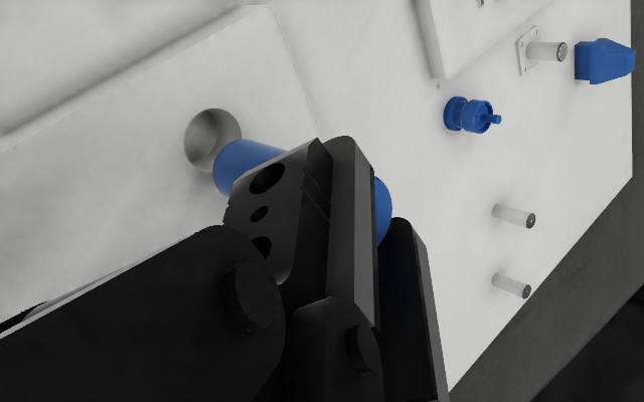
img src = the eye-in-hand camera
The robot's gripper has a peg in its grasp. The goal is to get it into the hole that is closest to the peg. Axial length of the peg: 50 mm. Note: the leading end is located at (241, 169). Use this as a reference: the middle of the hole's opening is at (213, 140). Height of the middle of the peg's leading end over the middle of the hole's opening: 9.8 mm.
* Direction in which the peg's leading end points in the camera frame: [-0.54, -0.22, 0.81]
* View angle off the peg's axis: 27°
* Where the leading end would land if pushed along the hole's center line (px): (222, 162)
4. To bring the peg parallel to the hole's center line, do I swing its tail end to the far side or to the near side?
Far side
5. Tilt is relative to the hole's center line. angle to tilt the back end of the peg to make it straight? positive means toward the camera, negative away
-6°
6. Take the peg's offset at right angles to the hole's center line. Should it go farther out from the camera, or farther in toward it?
Farther in toward the camera, 5 mm.
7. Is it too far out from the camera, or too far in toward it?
Too far out from the camera, 5 mm.
